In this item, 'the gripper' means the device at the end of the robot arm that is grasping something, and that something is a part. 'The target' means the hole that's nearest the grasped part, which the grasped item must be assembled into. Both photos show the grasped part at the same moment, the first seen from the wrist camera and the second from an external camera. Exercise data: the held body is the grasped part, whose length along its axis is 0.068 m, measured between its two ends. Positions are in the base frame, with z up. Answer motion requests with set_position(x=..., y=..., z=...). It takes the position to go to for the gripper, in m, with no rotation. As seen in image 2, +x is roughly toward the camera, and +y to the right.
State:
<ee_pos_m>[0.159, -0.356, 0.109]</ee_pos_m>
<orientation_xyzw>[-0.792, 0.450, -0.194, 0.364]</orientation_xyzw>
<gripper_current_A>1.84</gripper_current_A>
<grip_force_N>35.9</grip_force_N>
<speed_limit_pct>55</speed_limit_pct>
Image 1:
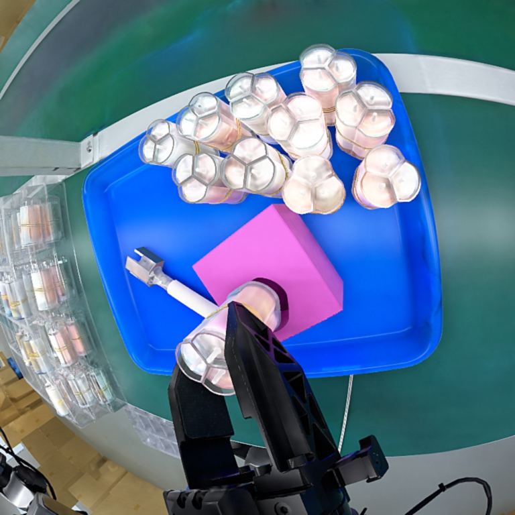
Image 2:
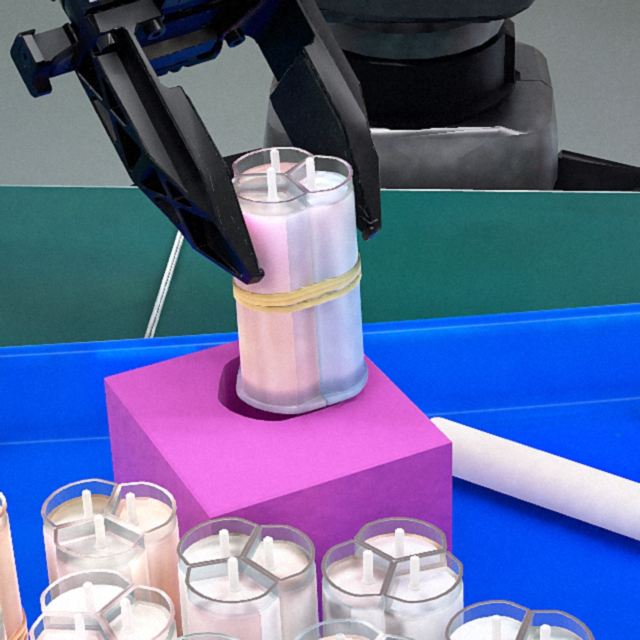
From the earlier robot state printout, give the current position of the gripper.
[0.159, -0.356, 0.109]

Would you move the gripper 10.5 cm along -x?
set_position(x=0.054, y=-0.356, z=0.109)

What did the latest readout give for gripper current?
1.84 A

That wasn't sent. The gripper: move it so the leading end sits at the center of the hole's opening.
set_position(x=0.160, y=-0.361, z=0.108)
